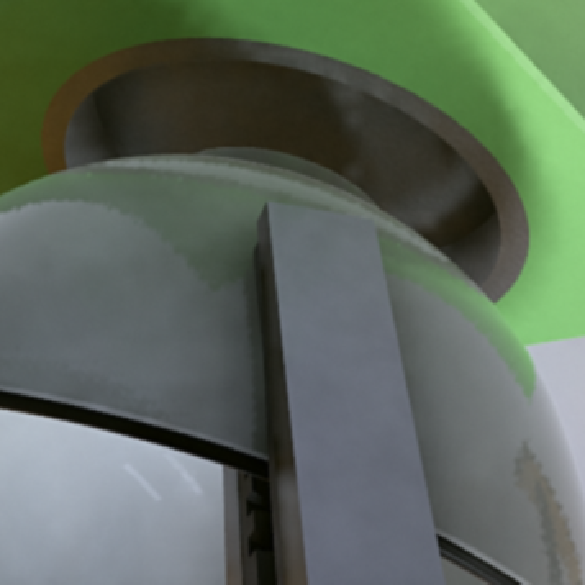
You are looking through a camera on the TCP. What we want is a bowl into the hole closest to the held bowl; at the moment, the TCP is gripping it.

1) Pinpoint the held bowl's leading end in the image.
[273, 220]

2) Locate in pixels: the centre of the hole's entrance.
[272, 211]

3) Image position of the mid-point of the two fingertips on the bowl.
[293, 266]

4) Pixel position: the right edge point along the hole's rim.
[489, 276]

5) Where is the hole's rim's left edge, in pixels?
[64, 148]

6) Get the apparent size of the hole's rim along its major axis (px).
450 px

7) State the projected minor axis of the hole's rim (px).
245 px

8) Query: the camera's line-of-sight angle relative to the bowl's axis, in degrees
57.8 degrees

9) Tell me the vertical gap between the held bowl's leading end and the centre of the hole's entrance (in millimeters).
1.7 mm

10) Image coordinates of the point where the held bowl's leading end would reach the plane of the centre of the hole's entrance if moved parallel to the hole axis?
[275, 212]
